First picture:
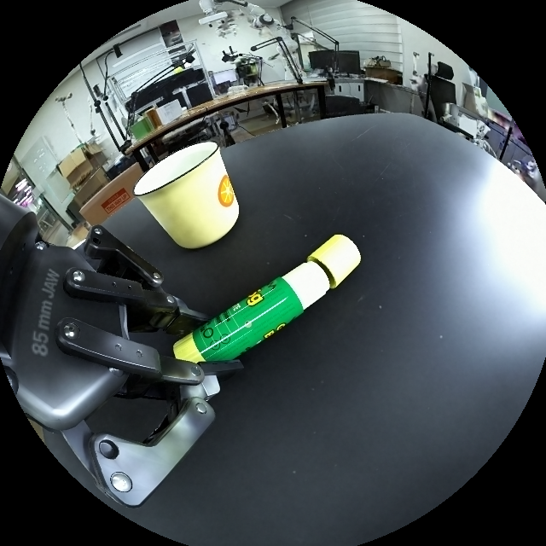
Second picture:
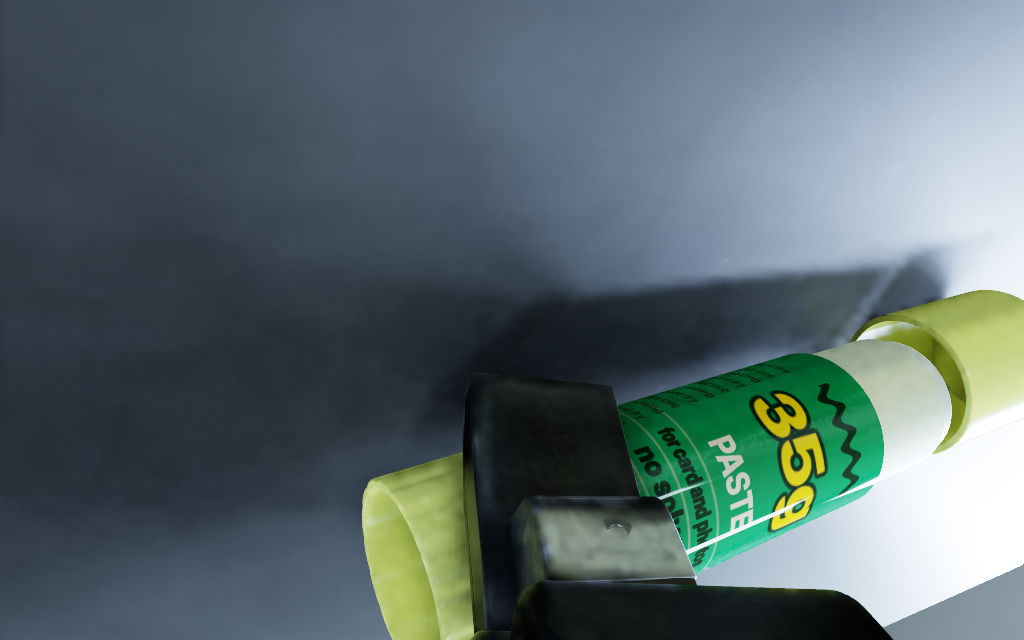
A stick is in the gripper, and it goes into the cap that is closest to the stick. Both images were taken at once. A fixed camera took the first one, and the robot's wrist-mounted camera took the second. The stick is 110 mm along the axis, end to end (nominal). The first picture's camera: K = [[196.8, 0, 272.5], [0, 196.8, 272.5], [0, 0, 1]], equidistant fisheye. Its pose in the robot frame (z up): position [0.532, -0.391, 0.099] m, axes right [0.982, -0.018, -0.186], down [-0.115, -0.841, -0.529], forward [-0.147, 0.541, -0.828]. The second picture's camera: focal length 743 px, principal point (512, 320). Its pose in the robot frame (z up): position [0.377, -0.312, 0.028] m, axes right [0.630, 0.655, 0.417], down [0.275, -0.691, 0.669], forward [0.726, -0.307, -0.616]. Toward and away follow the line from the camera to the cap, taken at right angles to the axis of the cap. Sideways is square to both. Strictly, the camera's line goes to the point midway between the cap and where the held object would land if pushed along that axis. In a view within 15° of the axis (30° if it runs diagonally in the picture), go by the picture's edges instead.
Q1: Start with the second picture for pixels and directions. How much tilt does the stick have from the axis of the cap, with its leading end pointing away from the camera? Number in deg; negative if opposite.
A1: 6
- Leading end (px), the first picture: (318, 275)
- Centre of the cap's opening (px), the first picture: (320, 272)
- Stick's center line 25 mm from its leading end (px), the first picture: (290, 294)
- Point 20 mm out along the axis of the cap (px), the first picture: (301, 290)
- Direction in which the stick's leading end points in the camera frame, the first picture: [0.82, -0.52, 0.22]
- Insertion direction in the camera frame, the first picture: [0.76, -0.61, 0.21]
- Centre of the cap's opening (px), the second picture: (902, 385)
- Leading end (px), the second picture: (893, 398)
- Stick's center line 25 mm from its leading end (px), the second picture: (813, 428)
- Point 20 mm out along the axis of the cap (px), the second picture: (832, 409)
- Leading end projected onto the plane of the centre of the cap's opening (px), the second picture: (906, 393)
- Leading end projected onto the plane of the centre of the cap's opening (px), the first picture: (321, 272)
